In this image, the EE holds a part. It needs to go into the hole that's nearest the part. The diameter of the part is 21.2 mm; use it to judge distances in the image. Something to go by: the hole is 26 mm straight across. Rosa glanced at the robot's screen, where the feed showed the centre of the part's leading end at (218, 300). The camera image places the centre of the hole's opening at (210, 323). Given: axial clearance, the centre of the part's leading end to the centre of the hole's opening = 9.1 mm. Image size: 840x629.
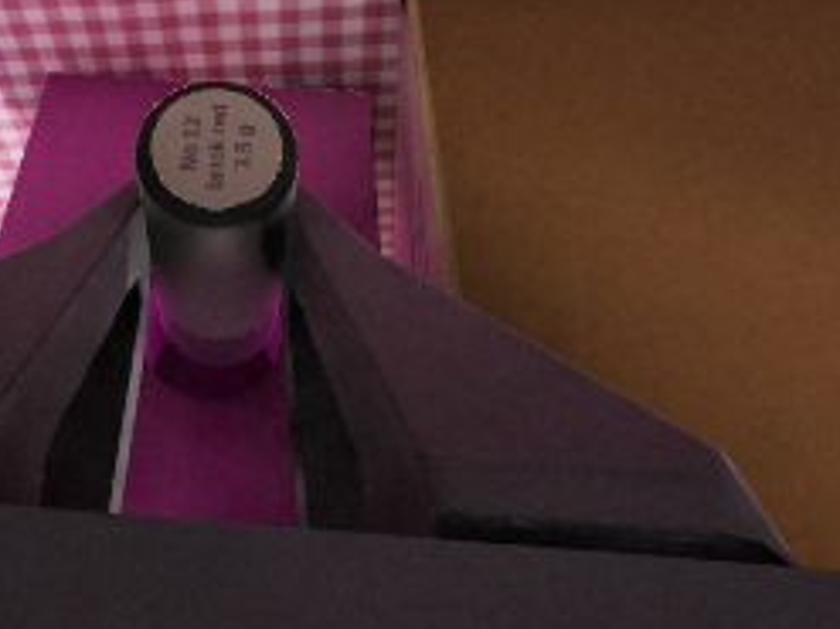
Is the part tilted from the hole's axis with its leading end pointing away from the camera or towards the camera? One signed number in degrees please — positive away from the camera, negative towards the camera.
6
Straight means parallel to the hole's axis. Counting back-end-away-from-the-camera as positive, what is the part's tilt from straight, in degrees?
-6 degrees
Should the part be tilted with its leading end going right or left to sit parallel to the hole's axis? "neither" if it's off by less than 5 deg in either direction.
neither
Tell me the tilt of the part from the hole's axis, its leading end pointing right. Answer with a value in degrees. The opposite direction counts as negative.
-1
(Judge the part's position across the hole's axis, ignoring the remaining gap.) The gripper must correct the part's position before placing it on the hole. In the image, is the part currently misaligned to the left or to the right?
To the right
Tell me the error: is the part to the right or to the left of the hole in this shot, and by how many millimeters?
To the right, 1.6 millimeters
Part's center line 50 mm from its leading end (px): (216, 158)
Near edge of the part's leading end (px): (221, 366)
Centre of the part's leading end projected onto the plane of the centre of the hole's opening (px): (219, 324)
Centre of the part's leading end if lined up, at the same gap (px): (208, 299)
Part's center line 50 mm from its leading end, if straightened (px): (210, 124)
